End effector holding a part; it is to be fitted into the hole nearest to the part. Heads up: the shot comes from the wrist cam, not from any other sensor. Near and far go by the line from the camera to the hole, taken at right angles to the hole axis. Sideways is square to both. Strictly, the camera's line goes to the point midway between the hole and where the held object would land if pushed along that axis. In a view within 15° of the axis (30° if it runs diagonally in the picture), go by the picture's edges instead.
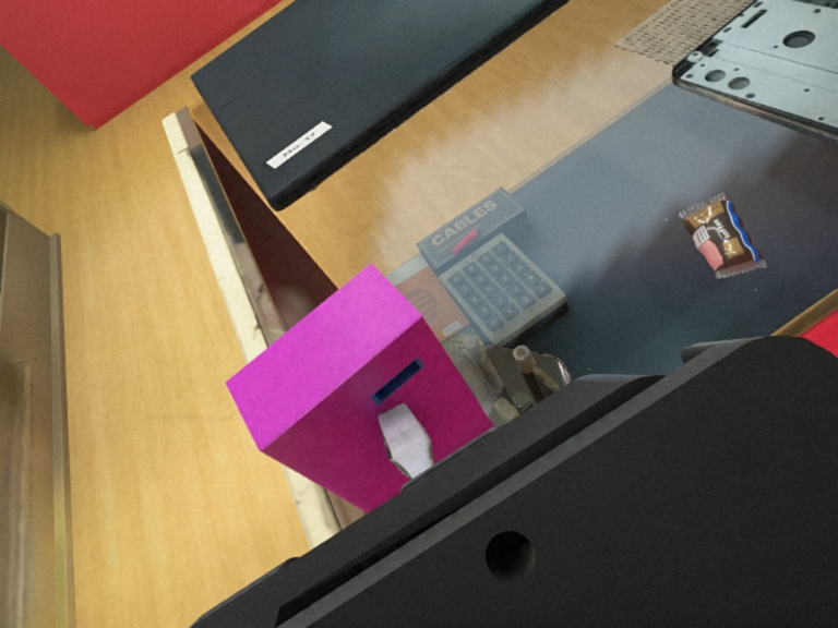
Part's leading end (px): (390, 408)
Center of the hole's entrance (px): (397, 381)
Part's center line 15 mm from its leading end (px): (408, 443)
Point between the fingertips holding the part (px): (466, 562)
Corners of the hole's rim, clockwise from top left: (373, 395), (415, 360), (421, 368), (380, 402)
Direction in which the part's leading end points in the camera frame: [-0.41, -0.62, 0.67]
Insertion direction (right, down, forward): [-0.54, -0.56, 0.63]
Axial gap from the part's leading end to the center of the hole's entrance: 2 mm
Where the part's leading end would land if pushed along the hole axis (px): (387, 404)

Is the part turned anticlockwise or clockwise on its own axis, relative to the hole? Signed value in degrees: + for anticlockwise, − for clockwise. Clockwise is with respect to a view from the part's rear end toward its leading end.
-7

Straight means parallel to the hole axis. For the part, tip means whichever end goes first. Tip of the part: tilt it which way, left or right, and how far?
9° to the left

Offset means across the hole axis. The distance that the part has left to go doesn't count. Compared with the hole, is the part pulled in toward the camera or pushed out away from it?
Pushed out

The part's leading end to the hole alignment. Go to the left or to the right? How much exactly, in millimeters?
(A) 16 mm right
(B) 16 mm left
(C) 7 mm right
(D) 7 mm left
C

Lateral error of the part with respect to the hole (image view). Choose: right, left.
Left
